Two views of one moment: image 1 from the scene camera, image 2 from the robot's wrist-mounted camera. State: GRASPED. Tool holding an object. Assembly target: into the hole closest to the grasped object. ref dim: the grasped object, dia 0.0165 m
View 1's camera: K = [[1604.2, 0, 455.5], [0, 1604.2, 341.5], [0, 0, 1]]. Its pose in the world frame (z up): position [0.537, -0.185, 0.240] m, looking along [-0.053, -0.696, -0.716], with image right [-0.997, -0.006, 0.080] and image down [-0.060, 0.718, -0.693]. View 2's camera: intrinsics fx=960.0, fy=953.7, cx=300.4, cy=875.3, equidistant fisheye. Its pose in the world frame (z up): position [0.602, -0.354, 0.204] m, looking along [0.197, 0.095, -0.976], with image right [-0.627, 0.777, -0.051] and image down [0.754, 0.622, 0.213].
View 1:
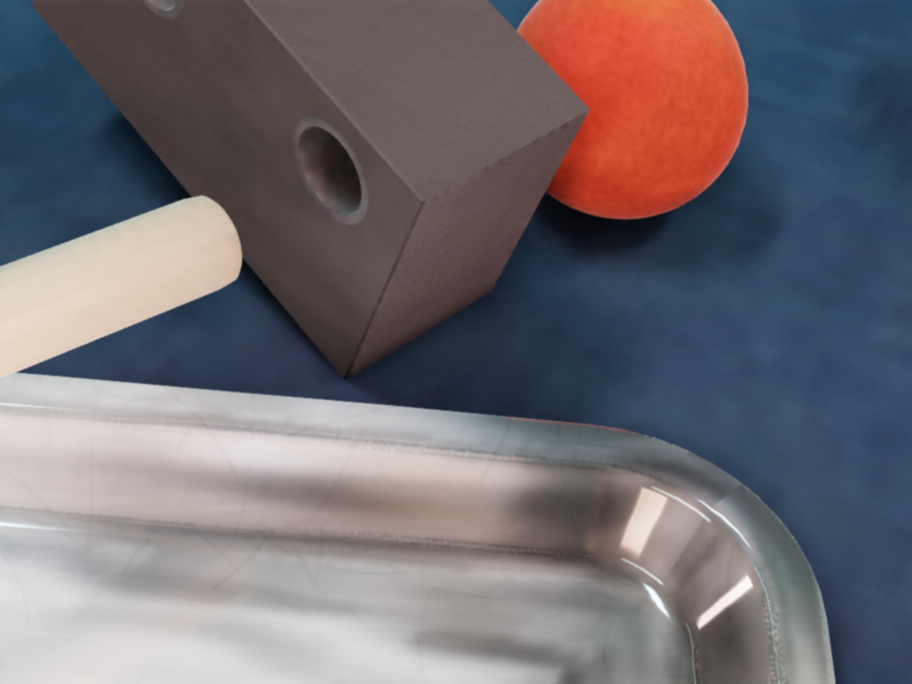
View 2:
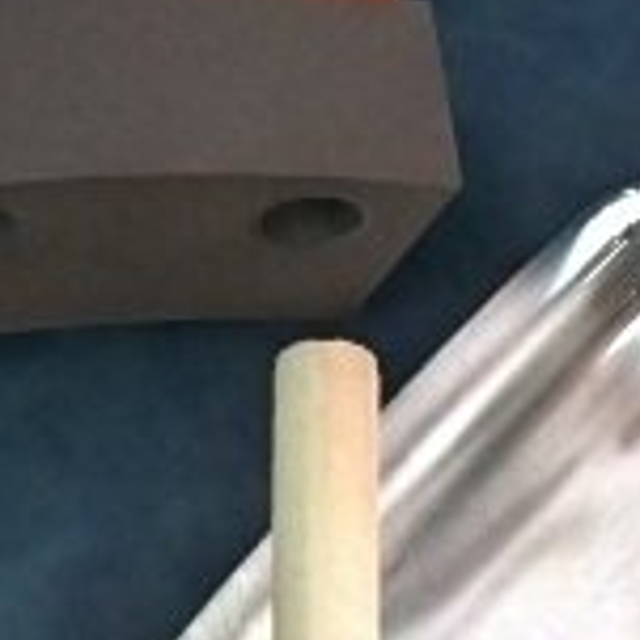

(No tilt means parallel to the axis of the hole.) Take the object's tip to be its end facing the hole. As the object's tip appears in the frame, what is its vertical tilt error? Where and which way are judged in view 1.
Tip tilted down
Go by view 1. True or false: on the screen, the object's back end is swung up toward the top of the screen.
True
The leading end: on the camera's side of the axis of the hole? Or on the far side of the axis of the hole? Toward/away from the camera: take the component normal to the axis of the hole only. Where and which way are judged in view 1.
far side
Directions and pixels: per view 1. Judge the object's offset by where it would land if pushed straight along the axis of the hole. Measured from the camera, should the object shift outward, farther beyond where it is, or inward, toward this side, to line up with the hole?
Inward
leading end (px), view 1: (224, 235)
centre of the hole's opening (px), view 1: (329, 171)
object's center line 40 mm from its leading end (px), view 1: (13, 317)
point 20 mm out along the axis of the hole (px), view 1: (241, 217)
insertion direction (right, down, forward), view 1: [0.72, -0.45, 0.52]
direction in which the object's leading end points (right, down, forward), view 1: [0.78, -0.36, 0.52]
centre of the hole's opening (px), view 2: (311, 221)
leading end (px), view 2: (326, 350)
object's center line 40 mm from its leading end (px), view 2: (325, 584)
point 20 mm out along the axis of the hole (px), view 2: (322, 325)
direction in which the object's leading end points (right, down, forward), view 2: [0.01, -0.99, -0.16]
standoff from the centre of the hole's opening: 23.8 mm
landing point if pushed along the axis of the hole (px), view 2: (313, 225)
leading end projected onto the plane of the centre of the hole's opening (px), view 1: (330, 180)
